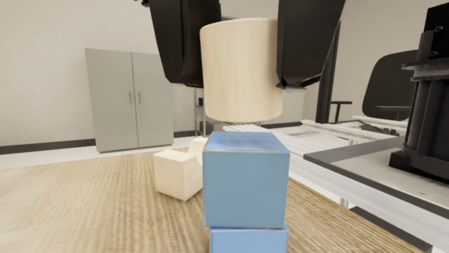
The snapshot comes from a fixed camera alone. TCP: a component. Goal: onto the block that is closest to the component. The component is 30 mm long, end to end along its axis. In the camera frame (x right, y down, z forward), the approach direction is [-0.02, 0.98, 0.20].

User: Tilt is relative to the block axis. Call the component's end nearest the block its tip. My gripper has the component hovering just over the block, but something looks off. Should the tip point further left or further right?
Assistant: Further left.

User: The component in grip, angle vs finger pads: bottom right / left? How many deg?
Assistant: 0°

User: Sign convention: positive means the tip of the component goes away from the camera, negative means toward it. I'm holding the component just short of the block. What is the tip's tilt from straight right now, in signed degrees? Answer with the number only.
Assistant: 8
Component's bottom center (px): [243, 111]
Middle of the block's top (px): [243, 139]
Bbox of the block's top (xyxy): [201, 130, 292, 151]
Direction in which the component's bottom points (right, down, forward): [0.04, 0.95, 0.32]
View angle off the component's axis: 76°
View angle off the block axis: 75°
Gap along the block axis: 11 mm
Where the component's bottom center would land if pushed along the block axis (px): [242, 139]
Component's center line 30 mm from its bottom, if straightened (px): [246, 29]
